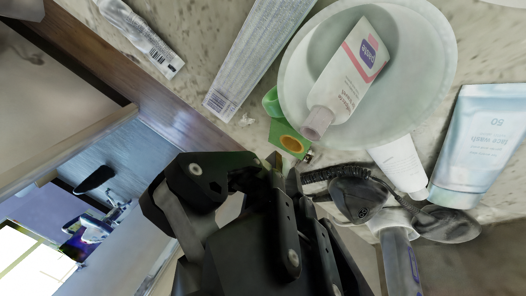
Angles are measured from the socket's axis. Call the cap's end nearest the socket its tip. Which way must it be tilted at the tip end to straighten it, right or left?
right
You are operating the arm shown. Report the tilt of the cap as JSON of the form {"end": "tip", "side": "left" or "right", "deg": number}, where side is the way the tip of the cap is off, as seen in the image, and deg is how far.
{"end": "tip", "side": "left", "deg": 10}
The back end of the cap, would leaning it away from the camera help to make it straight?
Yes
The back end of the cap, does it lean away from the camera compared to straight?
No
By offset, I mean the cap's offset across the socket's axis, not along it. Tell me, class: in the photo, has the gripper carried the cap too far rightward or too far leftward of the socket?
It has carried it too far rightward.
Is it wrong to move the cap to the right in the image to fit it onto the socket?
Yes
